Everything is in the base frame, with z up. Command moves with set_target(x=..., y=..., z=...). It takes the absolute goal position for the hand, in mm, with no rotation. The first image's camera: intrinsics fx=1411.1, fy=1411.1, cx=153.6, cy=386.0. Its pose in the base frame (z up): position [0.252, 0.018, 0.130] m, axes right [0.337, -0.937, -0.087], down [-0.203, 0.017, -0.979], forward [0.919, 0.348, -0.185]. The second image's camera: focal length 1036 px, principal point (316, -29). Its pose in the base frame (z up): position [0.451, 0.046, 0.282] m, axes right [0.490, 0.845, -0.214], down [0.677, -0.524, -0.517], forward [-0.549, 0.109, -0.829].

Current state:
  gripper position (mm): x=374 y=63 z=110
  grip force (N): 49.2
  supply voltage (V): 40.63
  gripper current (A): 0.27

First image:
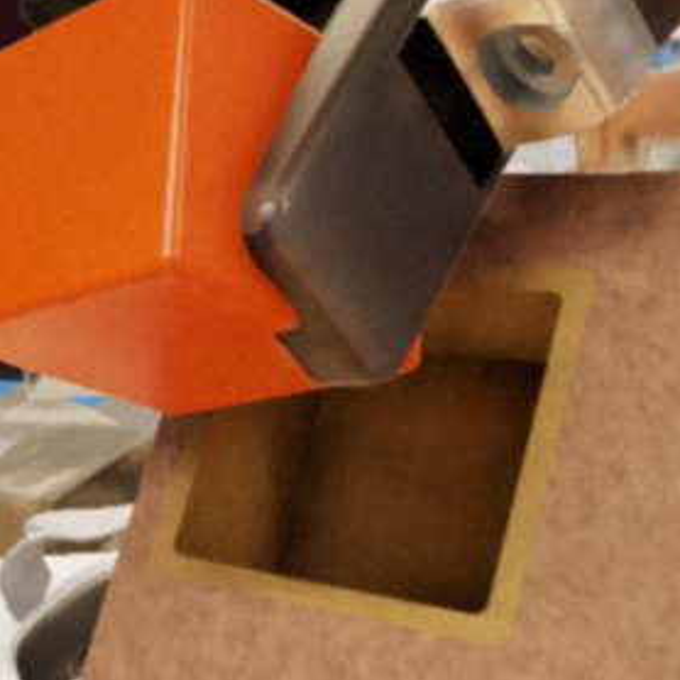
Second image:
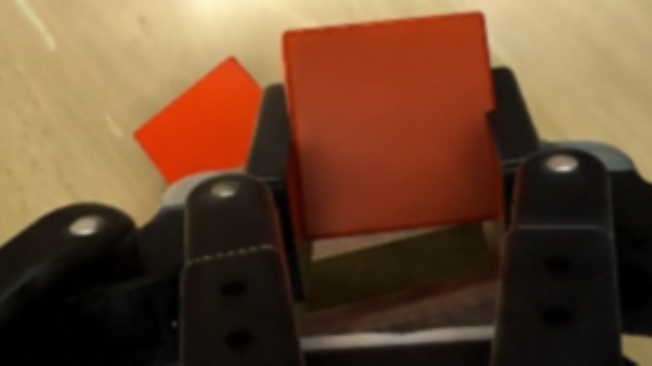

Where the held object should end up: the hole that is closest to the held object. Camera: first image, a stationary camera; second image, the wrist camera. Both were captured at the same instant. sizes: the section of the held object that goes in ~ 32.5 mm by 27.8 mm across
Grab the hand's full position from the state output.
x=374 y=63 z=110
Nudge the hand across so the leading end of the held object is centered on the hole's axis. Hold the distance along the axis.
set_target(x=365, y=61, z=99)
